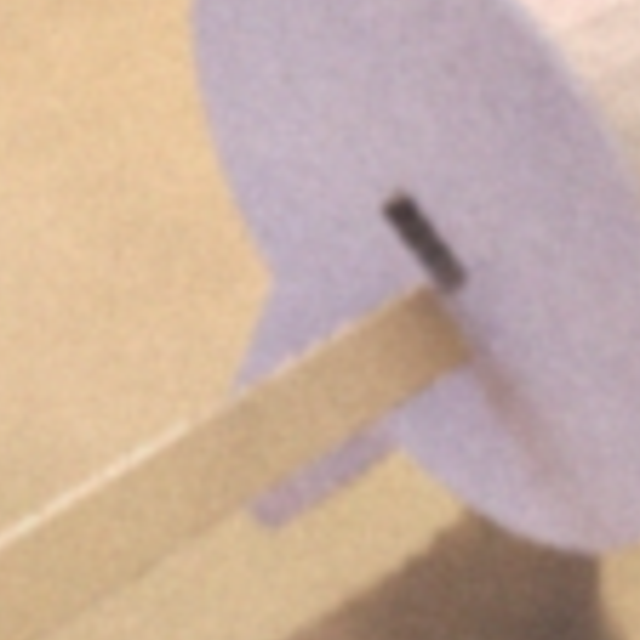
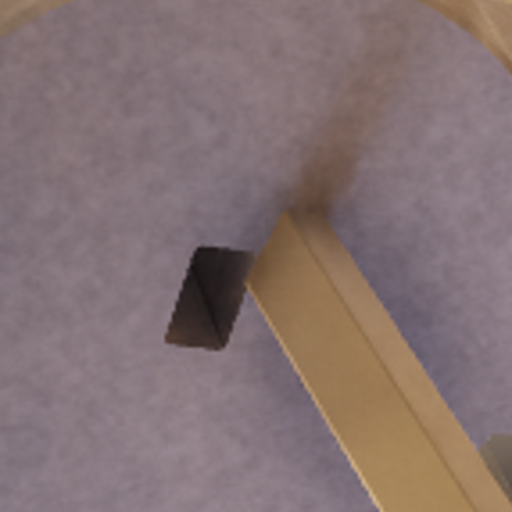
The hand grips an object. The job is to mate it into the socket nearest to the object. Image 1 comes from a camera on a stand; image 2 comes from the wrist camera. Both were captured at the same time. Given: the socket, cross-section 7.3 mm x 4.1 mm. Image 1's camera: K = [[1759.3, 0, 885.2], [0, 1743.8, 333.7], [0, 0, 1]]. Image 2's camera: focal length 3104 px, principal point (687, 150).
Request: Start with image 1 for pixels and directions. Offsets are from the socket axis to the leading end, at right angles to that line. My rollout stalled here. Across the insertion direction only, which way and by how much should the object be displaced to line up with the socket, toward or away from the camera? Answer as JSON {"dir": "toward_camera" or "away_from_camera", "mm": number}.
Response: {"dir": "toward_camera", "mm": 2.7}

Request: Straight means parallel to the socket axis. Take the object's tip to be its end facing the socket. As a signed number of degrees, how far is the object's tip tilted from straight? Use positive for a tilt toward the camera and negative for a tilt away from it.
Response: +6°

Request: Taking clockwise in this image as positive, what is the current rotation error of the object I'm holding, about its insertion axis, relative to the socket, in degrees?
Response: +10°

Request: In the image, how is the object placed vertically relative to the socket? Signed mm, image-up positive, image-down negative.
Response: -4.8 mm

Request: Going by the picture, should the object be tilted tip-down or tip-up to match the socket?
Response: tip-down
